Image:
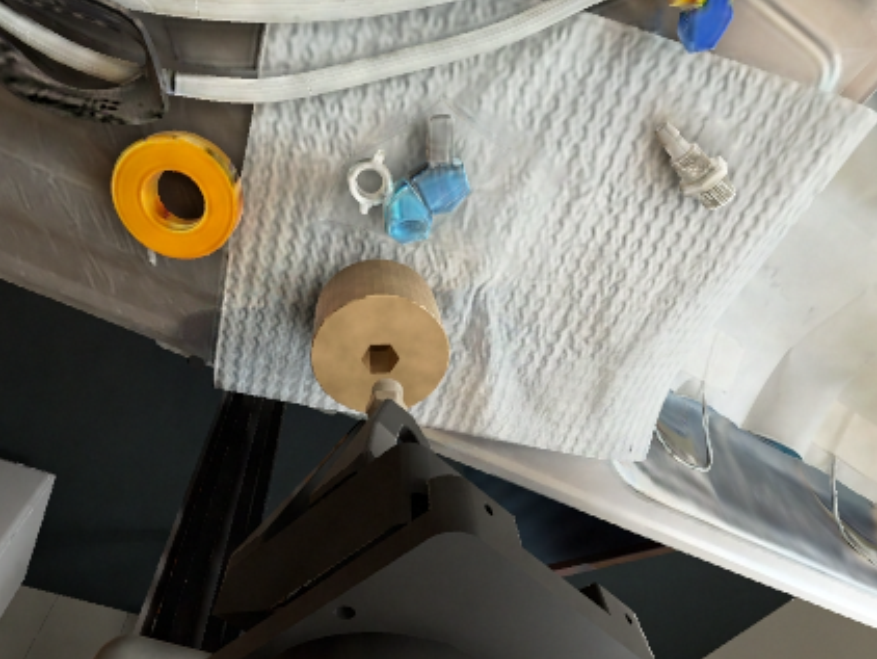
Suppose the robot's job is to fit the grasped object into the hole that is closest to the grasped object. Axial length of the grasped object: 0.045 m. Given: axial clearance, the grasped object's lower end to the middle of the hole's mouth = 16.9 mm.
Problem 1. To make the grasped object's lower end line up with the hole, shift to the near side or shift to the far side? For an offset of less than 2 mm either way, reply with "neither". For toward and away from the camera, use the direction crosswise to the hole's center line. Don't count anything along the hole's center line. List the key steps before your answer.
Leading end at (387, 390), hole at (380, 359)
Gap along the axis ≈ 16.9 mm
Pushed straight in, it lands at (384, 369)
Its miss has a component of 10.7 px to the far side
Scale that way ≈ 1.86 px/mm
Offset = 10.7 / 1.86 = 5.8 mm
So: near side
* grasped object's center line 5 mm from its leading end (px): (386, 397)
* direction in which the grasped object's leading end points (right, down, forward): [0.07, -0.46, 0.88]
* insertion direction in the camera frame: [-0.03, -0.51, 0.86]
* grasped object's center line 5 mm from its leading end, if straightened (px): (388, 397)
